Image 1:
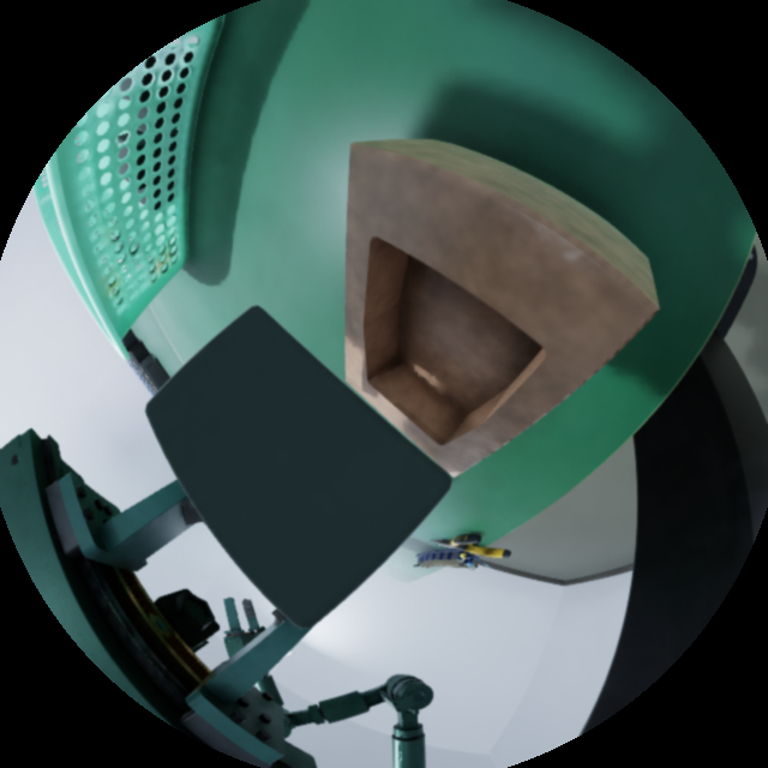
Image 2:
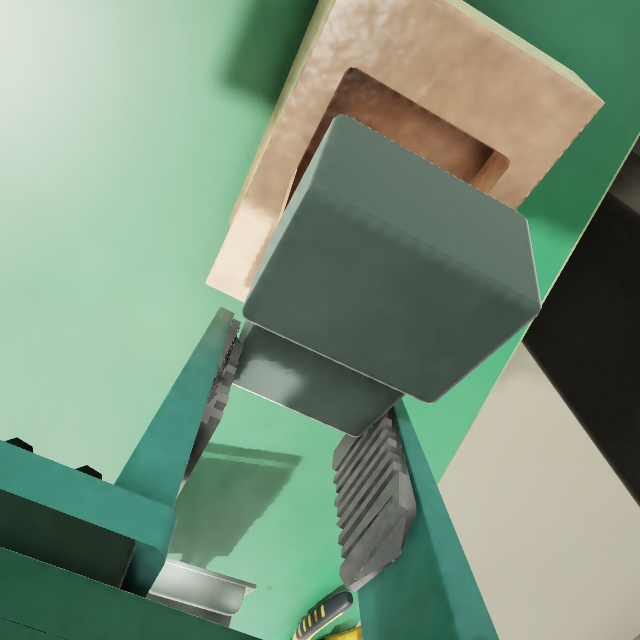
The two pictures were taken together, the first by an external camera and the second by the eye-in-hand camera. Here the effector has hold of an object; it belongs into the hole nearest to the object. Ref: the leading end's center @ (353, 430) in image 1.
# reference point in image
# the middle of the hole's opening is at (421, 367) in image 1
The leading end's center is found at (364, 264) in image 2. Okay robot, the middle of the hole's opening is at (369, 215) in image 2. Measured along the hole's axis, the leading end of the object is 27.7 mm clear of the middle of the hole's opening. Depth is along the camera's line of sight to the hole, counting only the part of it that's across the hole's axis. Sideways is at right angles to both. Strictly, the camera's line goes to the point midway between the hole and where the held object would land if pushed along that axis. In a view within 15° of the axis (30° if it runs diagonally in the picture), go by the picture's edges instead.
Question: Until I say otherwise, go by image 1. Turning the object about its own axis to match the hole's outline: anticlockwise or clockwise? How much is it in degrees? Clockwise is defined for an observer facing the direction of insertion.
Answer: 0 degrees

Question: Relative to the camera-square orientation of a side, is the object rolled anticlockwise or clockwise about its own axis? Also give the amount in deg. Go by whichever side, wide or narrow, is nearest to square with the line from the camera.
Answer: 14 degrees anticlockwise

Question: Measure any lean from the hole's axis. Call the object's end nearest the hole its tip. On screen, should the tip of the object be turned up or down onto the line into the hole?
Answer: down

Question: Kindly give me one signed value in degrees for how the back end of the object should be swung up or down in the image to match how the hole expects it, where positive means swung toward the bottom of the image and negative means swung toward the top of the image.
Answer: -3°

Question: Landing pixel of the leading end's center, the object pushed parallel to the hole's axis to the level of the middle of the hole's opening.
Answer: (422, 367)

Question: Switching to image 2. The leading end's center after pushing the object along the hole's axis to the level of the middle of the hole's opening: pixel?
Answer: (371, 214)

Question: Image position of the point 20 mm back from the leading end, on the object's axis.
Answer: (353, 321)

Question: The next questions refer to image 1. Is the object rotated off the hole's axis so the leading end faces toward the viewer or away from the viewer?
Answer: toward

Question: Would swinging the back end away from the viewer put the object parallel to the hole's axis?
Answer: no

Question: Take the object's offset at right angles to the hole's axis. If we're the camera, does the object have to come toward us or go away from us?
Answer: away from us

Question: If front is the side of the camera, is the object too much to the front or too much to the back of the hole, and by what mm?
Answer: Too much to the front, 0.7 mm.

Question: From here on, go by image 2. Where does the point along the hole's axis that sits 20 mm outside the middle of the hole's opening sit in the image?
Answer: (364, 250)

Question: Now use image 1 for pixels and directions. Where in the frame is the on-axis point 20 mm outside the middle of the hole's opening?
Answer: (373, 411)

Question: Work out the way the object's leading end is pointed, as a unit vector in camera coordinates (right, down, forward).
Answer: [0.68, -0.66, 0.33]
